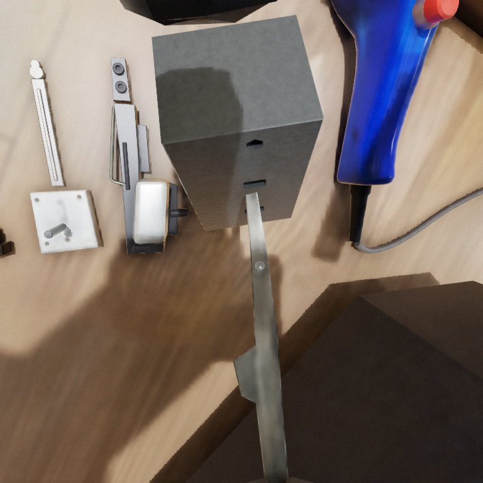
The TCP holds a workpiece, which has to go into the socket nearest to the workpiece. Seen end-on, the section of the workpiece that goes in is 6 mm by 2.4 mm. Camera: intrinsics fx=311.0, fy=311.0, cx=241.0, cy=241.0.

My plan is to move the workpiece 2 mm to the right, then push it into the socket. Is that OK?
Not yet. Tilt the workpiece's tail end 3.6 deg to the right and 7.5 deg further from the camera, pivoting on its leading end. Then make that move, and push it straight in.
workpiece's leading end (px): (251, 193)
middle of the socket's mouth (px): (254, 184)
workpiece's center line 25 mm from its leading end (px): (256, 248)
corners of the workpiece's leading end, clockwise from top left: (245, 192), (257, 191), (257, 194), (245, 195)
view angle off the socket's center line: 63.9 deg
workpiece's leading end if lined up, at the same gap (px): (256, 192)
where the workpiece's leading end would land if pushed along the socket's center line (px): (249, 185)
